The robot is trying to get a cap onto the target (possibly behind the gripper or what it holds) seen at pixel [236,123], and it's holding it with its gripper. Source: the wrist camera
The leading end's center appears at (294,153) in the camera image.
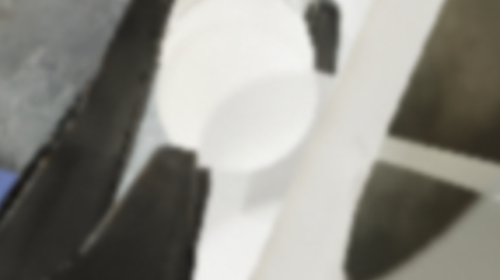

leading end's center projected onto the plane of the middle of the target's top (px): (293,111)

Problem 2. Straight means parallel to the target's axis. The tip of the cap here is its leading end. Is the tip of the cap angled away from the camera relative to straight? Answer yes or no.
no

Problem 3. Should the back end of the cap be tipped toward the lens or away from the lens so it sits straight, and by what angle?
Toward the lens, 4°

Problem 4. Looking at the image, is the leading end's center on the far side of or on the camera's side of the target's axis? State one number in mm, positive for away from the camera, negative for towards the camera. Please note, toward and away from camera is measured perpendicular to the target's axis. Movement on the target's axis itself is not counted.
-2.1

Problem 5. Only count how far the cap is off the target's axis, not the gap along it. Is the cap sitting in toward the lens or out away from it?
in

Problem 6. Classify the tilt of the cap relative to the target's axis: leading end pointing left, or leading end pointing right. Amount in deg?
0°
